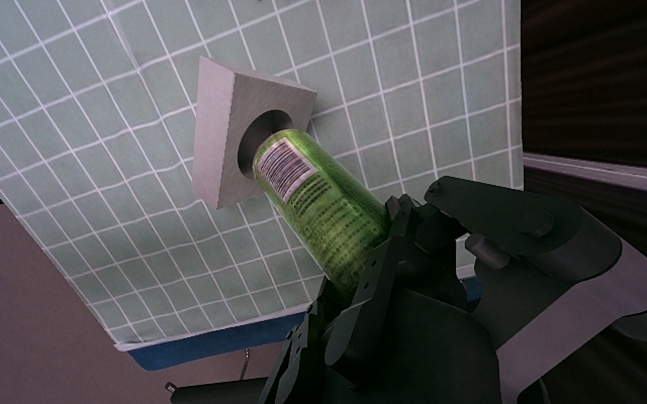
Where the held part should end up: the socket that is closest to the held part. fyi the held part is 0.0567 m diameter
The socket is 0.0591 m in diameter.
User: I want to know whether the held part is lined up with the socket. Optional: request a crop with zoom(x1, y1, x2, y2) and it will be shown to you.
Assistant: zoom(200, 20, 460, 280)
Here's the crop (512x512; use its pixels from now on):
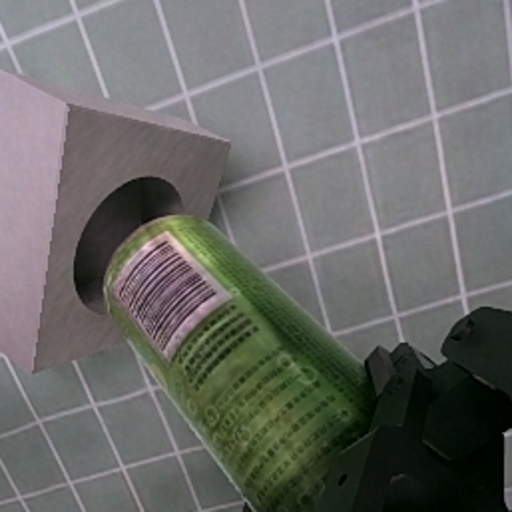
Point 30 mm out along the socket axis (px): [191, 286]
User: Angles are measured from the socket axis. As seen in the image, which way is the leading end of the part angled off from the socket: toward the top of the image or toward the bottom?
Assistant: top
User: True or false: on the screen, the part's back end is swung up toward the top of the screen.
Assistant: False
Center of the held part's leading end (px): [161, 271]
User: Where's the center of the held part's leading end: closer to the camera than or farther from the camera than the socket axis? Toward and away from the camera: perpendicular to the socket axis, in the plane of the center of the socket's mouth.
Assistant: Farther
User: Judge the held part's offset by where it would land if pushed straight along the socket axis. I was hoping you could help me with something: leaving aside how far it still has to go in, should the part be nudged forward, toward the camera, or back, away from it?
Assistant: forward
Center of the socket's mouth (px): [135, 250]
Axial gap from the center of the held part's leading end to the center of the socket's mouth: 8.4 mm
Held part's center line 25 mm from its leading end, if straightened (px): [207, 300]
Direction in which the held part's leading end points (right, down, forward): [-0.60, -0.66, 0.45]
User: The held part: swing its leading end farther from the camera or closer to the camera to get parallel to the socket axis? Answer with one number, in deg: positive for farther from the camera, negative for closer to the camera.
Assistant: -11
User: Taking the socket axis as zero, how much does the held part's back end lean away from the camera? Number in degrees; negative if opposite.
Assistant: -11
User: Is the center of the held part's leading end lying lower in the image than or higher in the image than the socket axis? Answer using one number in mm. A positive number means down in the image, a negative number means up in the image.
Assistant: 1.4
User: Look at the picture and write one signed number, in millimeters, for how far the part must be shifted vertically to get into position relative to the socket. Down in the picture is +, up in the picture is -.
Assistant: -1.4 mm
